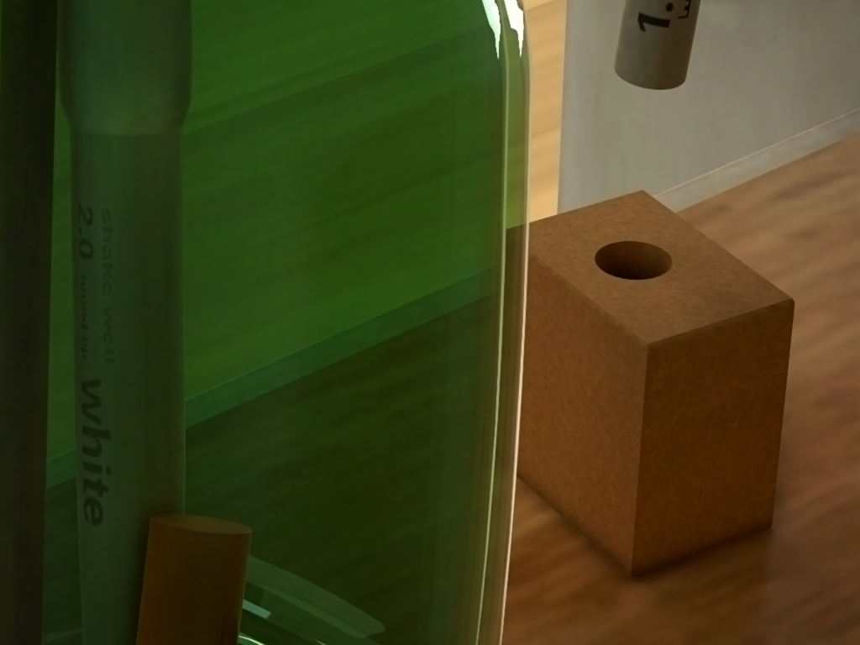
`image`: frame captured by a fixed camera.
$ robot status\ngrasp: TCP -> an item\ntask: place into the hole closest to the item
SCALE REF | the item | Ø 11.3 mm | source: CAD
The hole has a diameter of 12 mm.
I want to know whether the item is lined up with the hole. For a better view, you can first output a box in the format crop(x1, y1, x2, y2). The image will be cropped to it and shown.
crop(430, 0, 860, 430)
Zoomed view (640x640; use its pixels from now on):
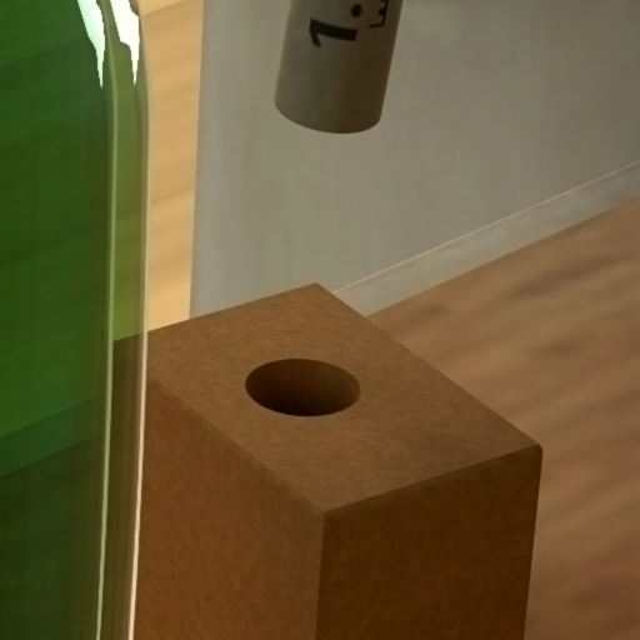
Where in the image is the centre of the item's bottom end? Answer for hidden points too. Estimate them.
[326, 109]
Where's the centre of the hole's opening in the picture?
[302, 387]
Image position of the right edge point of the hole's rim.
[361, 391]
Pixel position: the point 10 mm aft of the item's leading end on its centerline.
[343, 20]
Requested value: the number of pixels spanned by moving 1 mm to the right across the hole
9.6
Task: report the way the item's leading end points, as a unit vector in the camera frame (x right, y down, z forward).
[-0.13, 0.84, 0.52]
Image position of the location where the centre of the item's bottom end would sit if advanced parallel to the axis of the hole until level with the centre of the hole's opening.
[308, 363]
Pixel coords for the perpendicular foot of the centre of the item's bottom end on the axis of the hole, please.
[320, 131]
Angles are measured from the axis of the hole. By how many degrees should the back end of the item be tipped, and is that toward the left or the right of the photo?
6°, toward the left.
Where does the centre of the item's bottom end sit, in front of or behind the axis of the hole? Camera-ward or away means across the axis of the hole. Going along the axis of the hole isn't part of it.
behind
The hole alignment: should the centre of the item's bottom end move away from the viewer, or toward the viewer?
toward
